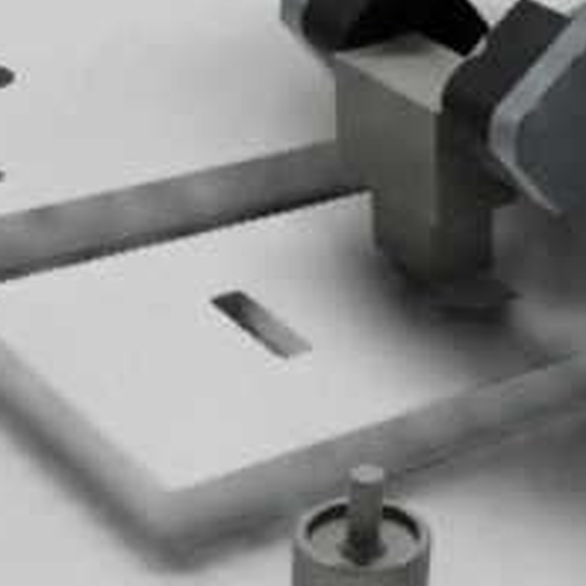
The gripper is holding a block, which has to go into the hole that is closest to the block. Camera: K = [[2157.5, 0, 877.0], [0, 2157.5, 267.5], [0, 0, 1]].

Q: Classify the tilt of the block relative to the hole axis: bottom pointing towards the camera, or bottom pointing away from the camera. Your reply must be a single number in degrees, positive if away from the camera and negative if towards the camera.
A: +1

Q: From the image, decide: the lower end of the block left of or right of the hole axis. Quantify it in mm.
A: Left, 2.7 mm

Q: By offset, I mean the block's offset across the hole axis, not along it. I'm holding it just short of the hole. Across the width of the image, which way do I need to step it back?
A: To the right.

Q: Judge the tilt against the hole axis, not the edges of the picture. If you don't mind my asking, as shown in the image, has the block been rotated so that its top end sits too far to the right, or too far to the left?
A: Its top end sits 4° too far to the left.

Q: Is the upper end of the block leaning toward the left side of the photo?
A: Yes

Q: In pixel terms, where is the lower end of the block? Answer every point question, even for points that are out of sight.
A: (428, 253)

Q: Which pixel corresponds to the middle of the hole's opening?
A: (447, 274)

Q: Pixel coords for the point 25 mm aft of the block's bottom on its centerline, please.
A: (425, 76)

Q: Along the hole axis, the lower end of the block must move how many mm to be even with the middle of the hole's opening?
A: 2.5 mm

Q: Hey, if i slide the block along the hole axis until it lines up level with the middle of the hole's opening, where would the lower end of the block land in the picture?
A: (427, 270)

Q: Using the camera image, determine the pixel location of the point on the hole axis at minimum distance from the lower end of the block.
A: (449, 257)
